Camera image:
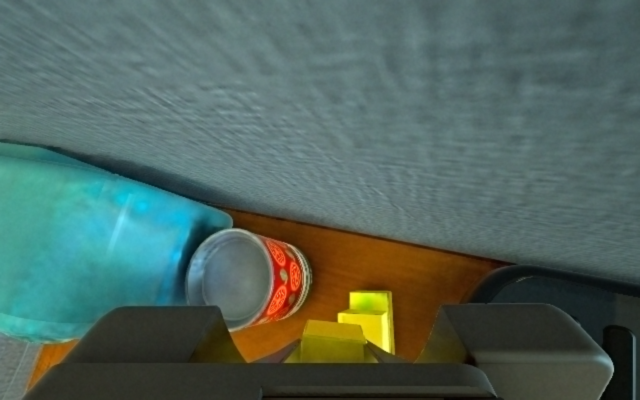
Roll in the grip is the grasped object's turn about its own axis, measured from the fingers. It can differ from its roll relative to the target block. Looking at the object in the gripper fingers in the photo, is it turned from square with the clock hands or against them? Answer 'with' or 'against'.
with
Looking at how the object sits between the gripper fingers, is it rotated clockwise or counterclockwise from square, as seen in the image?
Clockwise
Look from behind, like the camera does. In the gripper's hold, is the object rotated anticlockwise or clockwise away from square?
It's rotated clockwise by 7 degrees.
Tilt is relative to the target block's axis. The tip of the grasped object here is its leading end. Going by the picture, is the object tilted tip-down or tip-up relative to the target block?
tip-up
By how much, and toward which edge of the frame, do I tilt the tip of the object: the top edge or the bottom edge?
7° toward the bottom edge
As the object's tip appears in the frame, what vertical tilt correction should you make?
Tip tilted down
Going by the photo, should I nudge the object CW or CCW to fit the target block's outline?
Nudge it 7° CCW.
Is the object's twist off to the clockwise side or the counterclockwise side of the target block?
clockwise
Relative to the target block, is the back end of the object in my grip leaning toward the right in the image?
Yes
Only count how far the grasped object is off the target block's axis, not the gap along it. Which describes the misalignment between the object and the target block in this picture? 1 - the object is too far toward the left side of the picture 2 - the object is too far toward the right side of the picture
1
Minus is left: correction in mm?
9.9 mm
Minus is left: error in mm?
-9.9 mm
